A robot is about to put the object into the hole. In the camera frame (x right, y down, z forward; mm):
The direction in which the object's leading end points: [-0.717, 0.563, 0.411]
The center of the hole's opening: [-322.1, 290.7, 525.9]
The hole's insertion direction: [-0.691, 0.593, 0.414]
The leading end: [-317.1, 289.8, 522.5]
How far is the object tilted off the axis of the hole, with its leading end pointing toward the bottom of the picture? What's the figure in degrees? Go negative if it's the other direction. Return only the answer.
-0.8

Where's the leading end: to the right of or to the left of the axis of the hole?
Right

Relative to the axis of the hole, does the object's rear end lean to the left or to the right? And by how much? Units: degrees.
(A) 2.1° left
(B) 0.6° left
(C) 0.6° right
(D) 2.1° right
D

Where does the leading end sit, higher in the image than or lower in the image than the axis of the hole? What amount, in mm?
2.3 mm lower
